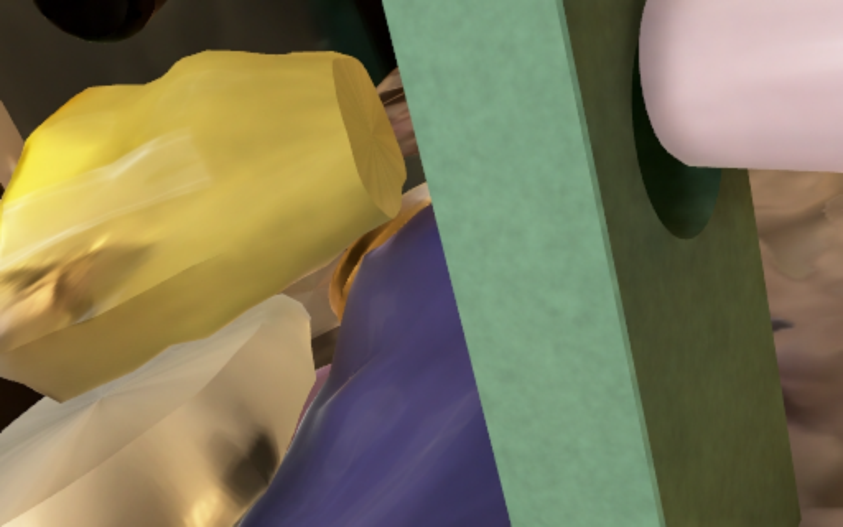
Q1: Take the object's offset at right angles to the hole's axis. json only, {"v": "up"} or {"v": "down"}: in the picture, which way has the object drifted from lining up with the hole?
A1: {"v": "up"}
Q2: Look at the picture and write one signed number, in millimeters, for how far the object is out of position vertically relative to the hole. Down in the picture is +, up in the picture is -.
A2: -8.0 mm
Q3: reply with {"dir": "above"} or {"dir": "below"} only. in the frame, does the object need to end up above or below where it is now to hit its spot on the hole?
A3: {"dir": "below"}
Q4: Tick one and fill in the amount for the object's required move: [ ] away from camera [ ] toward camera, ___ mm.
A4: Away from camera, 1.2 mm
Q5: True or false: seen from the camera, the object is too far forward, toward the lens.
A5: True
